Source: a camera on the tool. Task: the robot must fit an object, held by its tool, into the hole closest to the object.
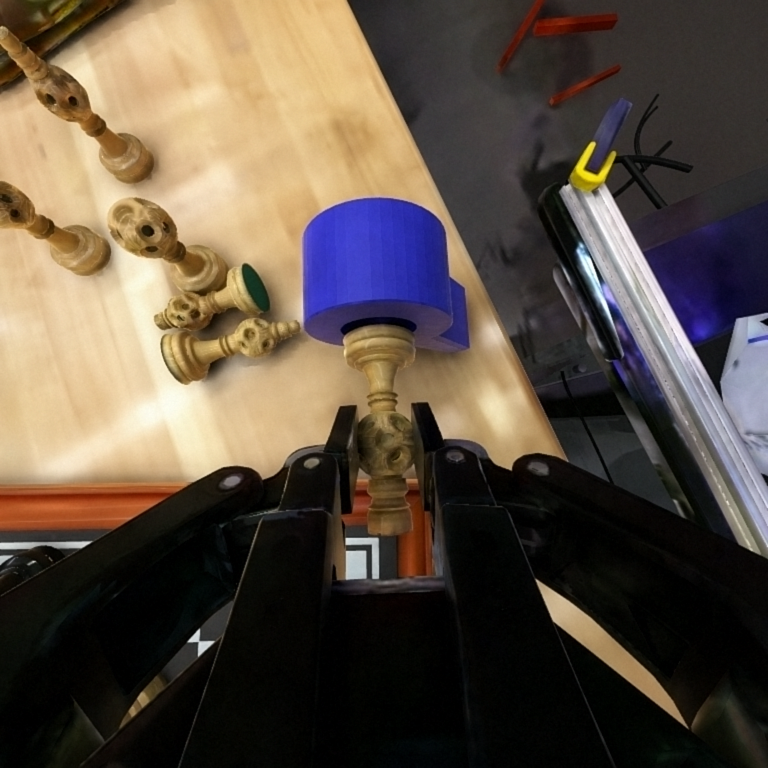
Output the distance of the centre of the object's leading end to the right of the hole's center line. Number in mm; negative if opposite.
0.0
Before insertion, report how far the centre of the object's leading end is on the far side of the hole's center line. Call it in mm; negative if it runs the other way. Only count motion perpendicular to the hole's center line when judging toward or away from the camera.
+4.2
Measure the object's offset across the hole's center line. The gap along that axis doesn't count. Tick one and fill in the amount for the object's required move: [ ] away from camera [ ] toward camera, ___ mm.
Toward camera, 4.2 mm
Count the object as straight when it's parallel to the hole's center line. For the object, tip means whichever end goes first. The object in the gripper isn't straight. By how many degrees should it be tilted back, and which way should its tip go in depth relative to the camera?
9.0°, tip toward the camera
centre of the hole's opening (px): (378, 330)
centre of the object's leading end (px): (379, 341)
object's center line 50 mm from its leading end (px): (385, 459)
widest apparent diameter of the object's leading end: 72 px
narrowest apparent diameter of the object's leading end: 30 px
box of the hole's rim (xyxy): [340, 316, 416, 340]
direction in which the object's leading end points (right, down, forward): [-0.05, -0.96, 0.28]
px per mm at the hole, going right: 2.4
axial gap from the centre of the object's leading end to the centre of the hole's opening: 3.7 mm
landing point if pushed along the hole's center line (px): (378, 332)
